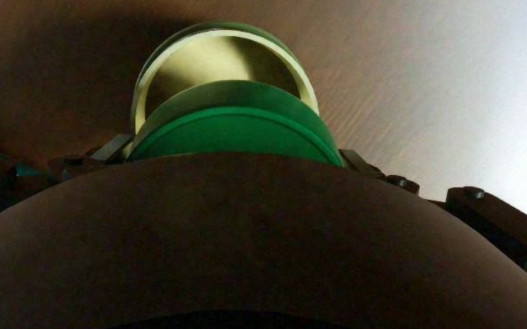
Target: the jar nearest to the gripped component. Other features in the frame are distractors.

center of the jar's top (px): [226, 127]
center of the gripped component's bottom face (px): [235, 184]
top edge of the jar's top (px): [224, 28]
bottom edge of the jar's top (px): [227, 216]
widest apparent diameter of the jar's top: 191 px
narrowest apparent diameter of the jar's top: 182 px
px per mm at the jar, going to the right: 3.1
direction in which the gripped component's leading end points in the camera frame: [-0.03, -0.39, 0.92]
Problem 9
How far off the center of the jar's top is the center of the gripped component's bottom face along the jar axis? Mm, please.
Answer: Unclear from nearly end-on: about 0 to 11 mm. A look from the side would settle it.
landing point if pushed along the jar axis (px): [234, 176]
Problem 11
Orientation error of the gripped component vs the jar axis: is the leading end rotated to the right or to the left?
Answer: right
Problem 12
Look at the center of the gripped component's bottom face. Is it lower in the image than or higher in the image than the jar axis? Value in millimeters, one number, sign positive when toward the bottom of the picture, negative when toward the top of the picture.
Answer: 17.0
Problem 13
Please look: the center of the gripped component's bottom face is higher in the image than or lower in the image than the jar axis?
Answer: lower
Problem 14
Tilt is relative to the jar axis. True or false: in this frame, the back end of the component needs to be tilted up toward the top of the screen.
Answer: True
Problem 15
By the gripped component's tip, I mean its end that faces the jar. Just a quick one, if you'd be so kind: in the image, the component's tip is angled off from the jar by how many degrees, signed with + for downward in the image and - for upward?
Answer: -9°
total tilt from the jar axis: 10°
